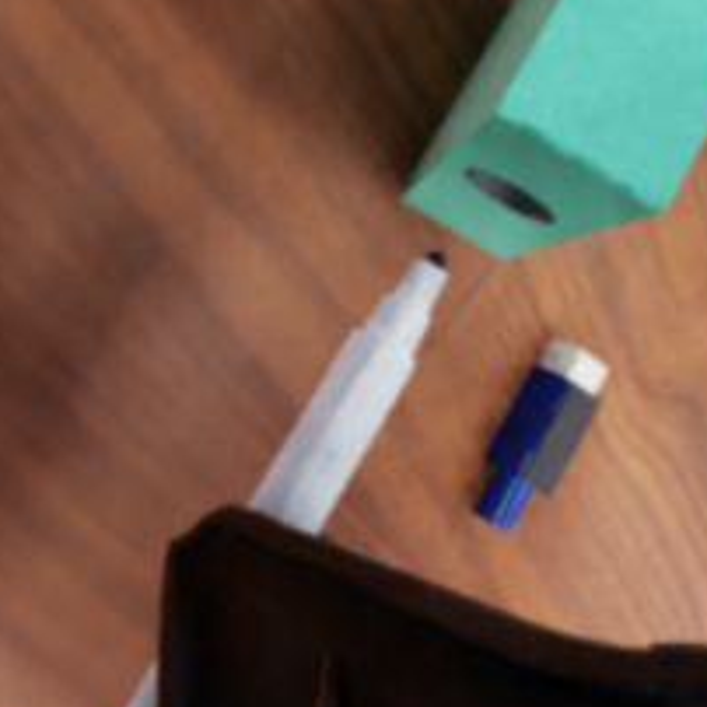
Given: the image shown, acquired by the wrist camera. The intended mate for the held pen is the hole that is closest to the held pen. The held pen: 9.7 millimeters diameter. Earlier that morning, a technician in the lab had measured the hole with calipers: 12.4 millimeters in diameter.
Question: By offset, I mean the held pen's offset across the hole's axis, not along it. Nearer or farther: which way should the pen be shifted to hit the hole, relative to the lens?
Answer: Nearer
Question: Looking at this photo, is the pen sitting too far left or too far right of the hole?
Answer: It's sitting too far left.
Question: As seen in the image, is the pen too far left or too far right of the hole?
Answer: Too far left
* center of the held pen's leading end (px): [440, 252]
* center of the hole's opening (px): [510, 196]
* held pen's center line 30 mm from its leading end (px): [328, 441]
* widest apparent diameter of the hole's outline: 92 px
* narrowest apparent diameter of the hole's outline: 20 px
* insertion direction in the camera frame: [0.50, -0.86, 0.10]
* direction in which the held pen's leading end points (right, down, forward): [0.50, -0.85, 0.16]
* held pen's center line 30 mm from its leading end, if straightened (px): [331, 442]
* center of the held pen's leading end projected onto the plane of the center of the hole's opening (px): [478, 186]
